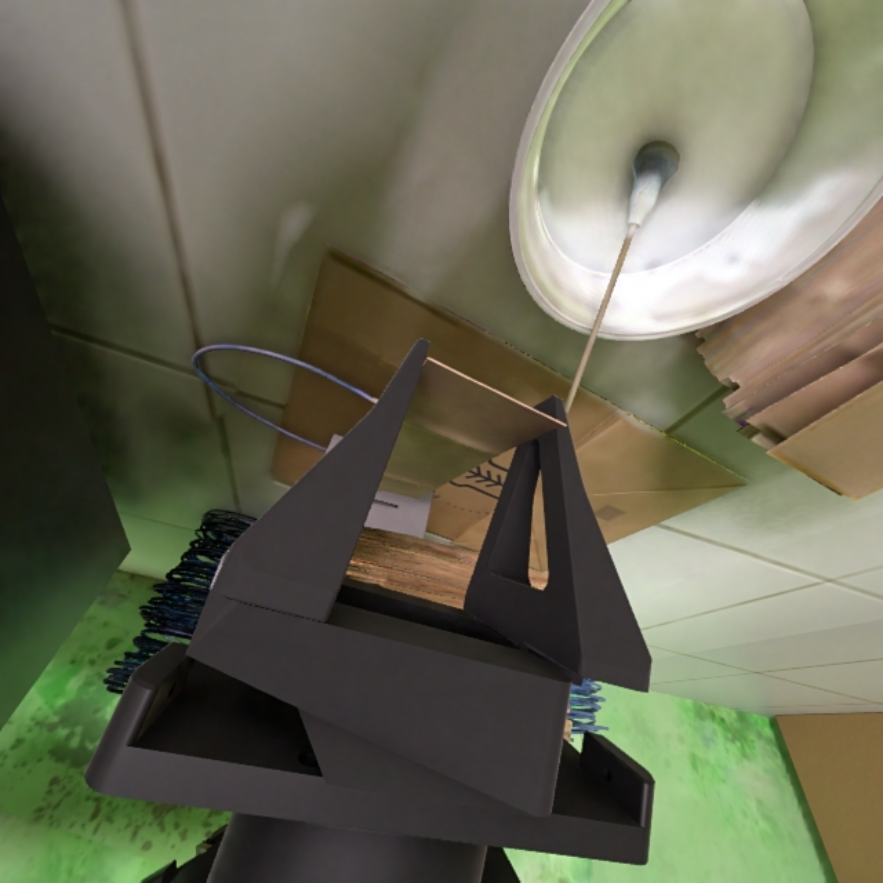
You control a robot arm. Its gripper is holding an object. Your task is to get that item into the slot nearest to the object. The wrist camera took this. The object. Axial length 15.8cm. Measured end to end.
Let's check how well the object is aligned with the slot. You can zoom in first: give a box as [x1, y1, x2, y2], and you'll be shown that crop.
[290, 390, 500, 600]
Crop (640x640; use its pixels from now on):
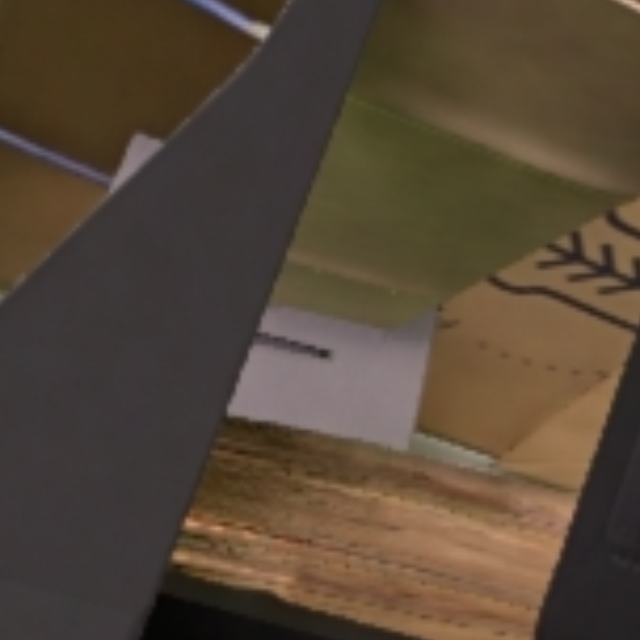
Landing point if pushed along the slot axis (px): (289, 308)
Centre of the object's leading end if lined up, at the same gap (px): (237, 330)

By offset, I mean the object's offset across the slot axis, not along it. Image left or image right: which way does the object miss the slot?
Image right

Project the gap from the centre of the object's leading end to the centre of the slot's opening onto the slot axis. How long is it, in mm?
Can't tell exactly when looking along the axis: probably 0 to 16 mm. A look from the side would help.
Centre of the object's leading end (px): (294, 307)

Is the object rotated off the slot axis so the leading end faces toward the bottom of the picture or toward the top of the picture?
Down

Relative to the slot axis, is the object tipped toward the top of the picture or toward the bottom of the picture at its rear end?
Up

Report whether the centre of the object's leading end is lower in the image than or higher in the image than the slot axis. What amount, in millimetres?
4.9 mm higher
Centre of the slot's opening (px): (233, 330)
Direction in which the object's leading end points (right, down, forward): [-0.34, 0.30, 0.89]
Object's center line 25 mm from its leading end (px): (320, 285)
